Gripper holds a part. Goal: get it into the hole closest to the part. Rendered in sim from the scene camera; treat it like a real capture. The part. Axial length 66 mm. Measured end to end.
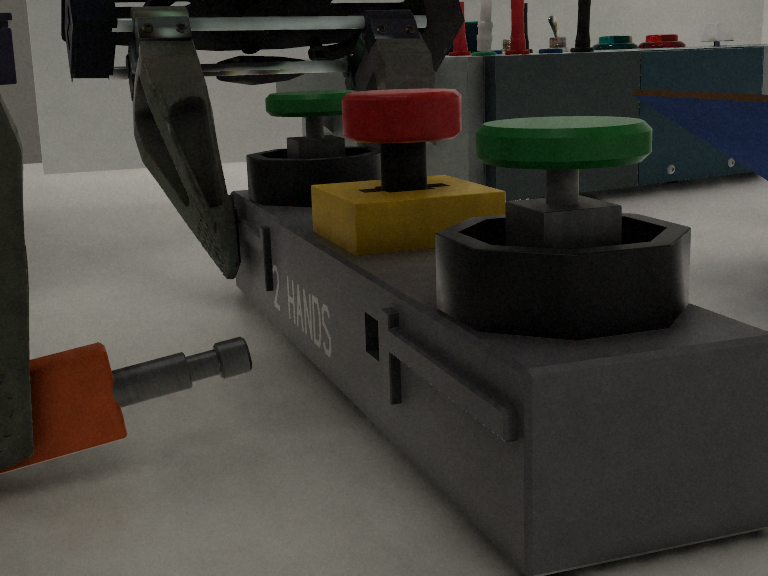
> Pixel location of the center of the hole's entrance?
(372, 336)
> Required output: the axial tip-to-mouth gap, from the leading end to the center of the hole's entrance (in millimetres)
28.6
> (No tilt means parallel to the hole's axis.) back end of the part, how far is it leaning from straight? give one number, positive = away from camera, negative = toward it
+2°
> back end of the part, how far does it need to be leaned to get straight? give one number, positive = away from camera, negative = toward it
-2°
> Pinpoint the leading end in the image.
(247, 353)
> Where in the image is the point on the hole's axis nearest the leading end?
(247, 353)
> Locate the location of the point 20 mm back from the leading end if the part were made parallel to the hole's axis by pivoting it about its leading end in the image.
(154, 366)
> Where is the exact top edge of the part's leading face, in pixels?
(242, 335)
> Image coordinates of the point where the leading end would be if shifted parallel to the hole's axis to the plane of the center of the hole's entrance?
(372, 336)
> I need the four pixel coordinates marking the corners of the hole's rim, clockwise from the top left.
(364, 311), (377, 321), (379, 362), (366, 351)
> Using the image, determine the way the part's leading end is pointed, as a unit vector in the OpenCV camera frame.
[0.93, -0.24, 0.28]
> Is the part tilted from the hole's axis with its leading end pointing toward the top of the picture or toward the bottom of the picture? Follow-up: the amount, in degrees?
8 degrees up
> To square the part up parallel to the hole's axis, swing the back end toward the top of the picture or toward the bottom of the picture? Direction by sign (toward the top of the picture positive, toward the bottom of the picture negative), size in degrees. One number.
+8
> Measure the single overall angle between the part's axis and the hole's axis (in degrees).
8
